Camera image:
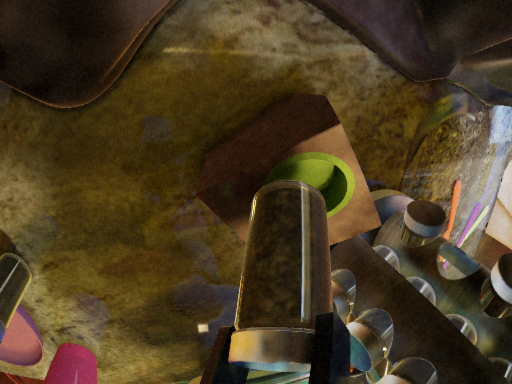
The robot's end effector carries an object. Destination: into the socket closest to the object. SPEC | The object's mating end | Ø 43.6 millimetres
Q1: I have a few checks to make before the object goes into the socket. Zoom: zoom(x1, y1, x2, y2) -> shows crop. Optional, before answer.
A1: zoom(160, 84, 460, 384)
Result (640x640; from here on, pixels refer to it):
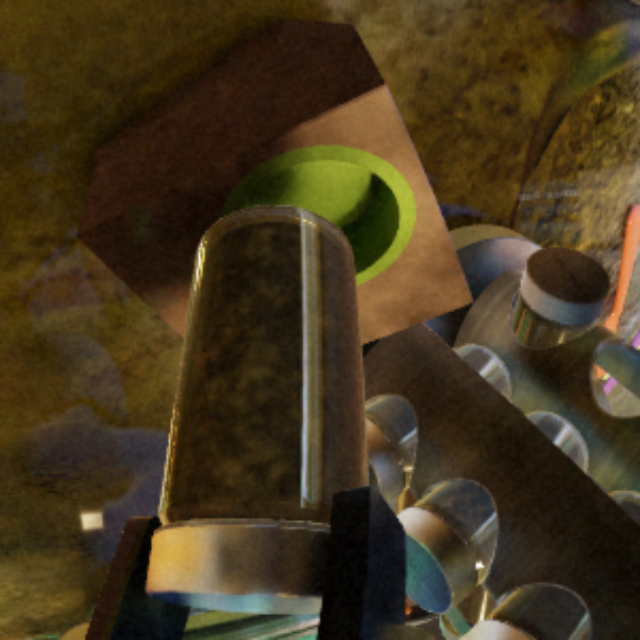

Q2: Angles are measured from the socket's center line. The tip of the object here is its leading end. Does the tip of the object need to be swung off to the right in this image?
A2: No.

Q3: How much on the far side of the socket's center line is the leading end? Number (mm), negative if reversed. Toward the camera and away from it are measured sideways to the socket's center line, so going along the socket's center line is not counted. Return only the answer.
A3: -3

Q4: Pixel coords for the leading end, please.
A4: (274, 256)

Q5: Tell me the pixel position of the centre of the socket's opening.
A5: (318, 229)

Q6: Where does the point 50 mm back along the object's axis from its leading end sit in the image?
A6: (269, 422)

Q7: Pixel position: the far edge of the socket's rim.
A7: (323, 284)

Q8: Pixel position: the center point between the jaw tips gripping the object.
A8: (265, 522)

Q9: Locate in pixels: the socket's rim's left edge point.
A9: (236, 240)

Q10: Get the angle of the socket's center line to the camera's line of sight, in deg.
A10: 43 degrees

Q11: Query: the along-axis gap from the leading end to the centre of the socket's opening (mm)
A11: 12 mm

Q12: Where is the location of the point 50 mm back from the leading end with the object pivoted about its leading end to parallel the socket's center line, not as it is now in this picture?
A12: (287, 415)

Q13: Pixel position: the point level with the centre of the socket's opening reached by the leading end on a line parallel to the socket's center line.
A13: (272, 228)
